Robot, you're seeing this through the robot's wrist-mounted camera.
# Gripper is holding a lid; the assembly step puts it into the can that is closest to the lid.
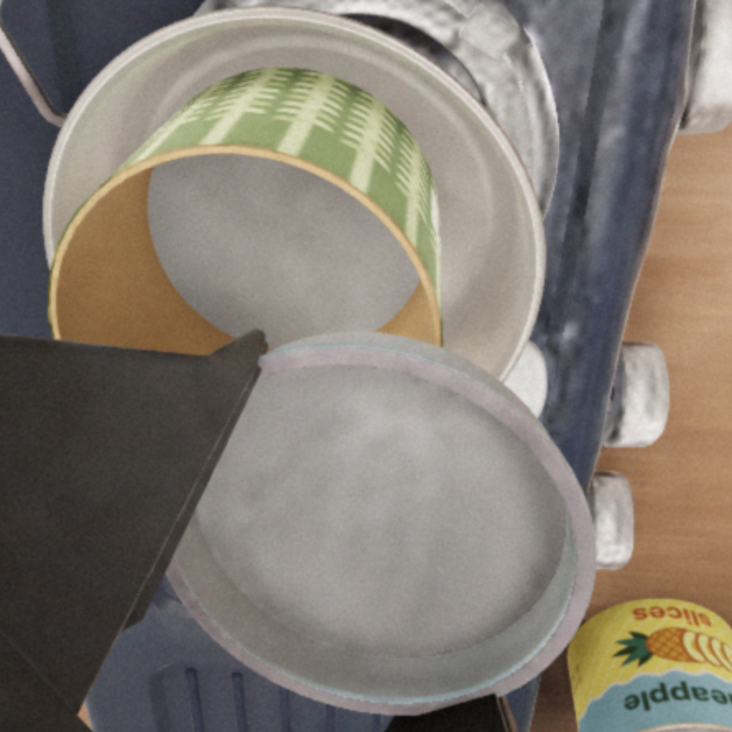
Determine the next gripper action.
Swing the lid's back end 8° to the right and 4° away from the viewer, pivoting on its leading end. Shift the lid 26 mm to the left and 14 mm toward the viewer. Then guide it straight in.
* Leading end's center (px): (373,507)
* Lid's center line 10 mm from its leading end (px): (360,548)
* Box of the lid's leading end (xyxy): [191, 330, 572, 651]
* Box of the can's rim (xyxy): [57, 153, 434, 490]
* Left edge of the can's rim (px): (55,297)
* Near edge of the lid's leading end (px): (426,340)
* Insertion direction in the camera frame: [0.10, -0.52, 0.85]
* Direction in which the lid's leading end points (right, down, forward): [0.21, -0.43, 0.88]
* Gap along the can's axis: 15 mm
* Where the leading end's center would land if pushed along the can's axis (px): (379,447)
